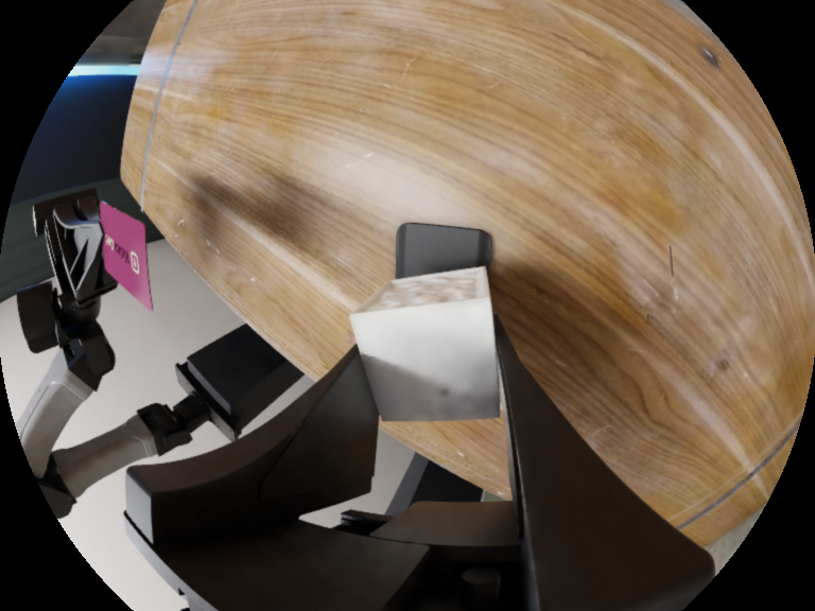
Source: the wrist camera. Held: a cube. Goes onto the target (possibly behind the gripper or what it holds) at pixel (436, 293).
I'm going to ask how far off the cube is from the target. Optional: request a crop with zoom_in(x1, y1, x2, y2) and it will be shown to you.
zoom_in(340, 140, 630, 430)
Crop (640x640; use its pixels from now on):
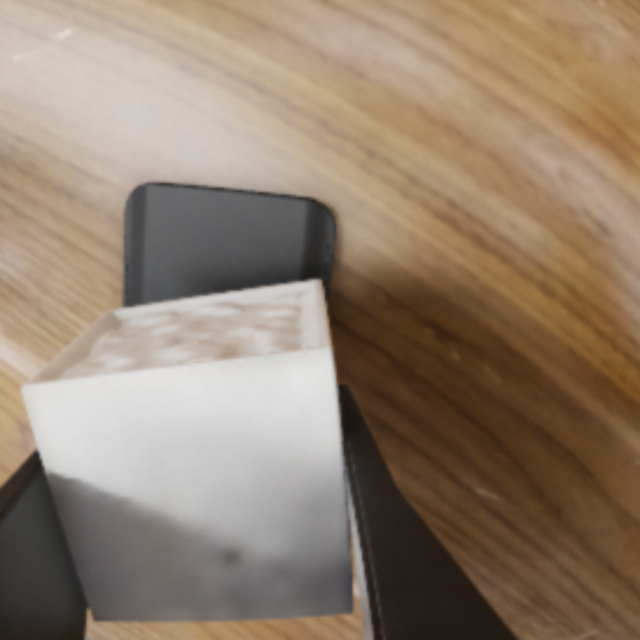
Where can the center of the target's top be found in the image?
(214, 339)
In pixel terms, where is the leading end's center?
(229, 397)
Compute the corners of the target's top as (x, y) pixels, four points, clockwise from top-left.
(140, 181), (315, 200), (278, 483), (131, 450)
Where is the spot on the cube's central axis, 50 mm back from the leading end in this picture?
(197, 503)
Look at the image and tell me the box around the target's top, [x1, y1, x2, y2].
[131, 181, 315, 483]
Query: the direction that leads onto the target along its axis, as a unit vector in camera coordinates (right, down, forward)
[0.35, -0.35, 0.87]
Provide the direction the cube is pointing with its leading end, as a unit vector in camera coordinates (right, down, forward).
[0.23, -0.33, 0.91]
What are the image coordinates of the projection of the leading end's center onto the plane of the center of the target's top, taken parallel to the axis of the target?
(256, 351)
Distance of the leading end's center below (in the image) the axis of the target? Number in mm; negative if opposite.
2.1
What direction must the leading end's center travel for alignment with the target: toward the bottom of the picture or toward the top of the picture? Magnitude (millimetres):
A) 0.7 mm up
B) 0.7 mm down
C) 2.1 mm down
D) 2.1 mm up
D
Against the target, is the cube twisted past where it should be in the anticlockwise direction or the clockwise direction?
anticlockwise
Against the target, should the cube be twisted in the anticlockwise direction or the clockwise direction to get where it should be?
clockwise
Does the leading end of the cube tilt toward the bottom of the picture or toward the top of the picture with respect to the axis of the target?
Down
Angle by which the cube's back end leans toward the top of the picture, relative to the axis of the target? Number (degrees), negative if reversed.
2
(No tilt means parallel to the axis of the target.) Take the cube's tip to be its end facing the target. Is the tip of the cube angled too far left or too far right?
Too far left
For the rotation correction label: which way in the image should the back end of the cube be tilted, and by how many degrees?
Left, 7°
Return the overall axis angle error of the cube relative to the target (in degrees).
8 degrees
